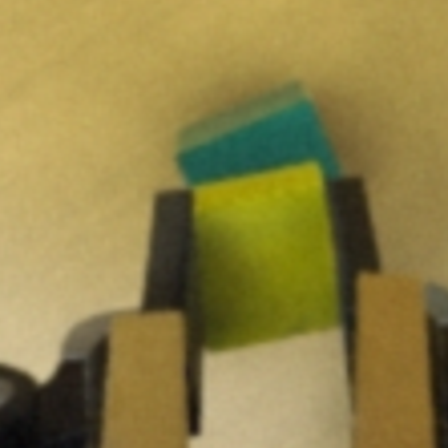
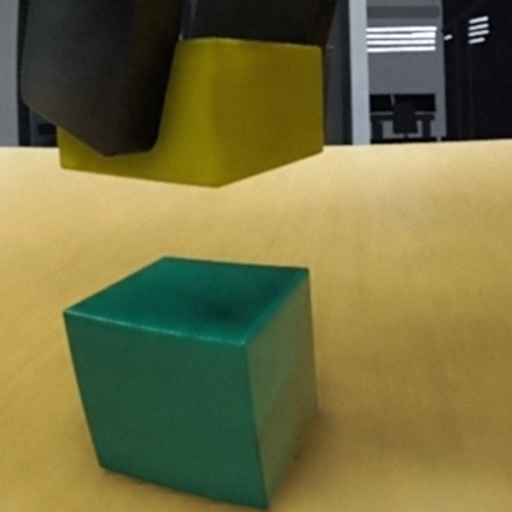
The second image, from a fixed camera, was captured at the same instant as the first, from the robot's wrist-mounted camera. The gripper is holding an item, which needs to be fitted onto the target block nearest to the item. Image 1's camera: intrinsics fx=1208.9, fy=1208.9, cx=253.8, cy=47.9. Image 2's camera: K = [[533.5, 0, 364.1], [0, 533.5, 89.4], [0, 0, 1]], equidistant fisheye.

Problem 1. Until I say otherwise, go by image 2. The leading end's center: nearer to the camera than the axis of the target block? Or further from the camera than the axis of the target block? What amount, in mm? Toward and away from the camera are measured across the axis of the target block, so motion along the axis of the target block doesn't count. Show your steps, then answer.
Image 2: leading end at [195, 162], target block at [194, 289]
Image 1: leading end at [263, 242], target block at [268, 190]
Let g be the gap along the axis, d the offset away from image 2's camera, and s the offset to the right in image 2
s ≈ 1.5 mm
In image 2 it looks 16.3 mm out along the axis: 0.94 g + 0.34 d = 16.3
In image 1 it looks -2.9 mm across the axis (right is positive): 0.77 d + 0.64 s = -2.9
Solving: g = 19.2 mm, d = -5.0 mm
Final answer: nearer, 5.0 mm
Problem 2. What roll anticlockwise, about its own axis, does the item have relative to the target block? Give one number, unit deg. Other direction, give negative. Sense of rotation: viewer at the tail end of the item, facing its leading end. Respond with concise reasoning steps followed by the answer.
Across its leading end, its midline runs from [126, 156] to [281, 169]
Matched to the target block, that would run from [115, 159] to [289, 165]
So it's rolled about 11° clockwise
Final answer: -11
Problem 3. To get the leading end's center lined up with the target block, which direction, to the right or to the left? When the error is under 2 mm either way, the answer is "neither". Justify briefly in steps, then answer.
Leading end at [195, 162], target block at [194, 289]
Gap along the axis ≈ 19.2 mm
Pushed straight on, it lands at [206, 300]
Its miss has a component of 10.5 px to the right
Scale that way ≈ 6.99 px/mm
Offset = 10.5 / 6.99 = 1.5 mm
Final answer: neither
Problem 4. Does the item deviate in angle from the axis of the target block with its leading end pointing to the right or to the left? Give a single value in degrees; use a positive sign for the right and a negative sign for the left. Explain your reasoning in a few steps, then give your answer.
Leading end at [195, 162]
10 mm back along its center line: [191, 86]
If it were straight, that would be at [192, 86]
The difference has a component of 0.6 px to the left
At about 7.59 px/mm, that's 0.6 / 7.59 = 0.1 mm
Its tail end leans asin(0.1 / 10) = 1° that way, so its leading end points to the right
Final answer: 1
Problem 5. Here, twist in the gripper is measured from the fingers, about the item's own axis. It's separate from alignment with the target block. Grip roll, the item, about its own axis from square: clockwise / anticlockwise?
anticlockwise
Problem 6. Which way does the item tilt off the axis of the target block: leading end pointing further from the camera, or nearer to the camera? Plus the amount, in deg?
further, 2 deg
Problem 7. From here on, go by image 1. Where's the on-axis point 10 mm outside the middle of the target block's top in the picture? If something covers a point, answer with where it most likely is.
[271, 203]
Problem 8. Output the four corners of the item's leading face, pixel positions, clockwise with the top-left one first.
[179, 189], [317, 160], [345, 294], [210, 322]
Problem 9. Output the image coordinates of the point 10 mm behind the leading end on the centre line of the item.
[264, 260]
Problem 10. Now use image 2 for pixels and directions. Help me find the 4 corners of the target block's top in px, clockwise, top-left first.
[58, 309], [163, 254], [311, 265], [244, 343]
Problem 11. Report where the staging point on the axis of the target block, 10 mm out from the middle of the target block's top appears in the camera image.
[188, 223]
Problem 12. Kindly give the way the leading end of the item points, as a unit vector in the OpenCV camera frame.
[0.02, 1.00, 0.03]
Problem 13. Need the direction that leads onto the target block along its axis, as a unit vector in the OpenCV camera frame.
[0.03, 1.00, -0.01]
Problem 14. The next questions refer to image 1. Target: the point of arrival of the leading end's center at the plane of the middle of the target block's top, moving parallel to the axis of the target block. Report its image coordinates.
[258, 214]
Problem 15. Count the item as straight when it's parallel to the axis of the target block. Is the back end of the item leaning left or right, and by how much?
Left, 2°
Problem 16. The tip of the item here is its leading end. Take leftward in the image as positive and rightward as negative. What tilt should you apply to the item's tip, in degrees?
2°
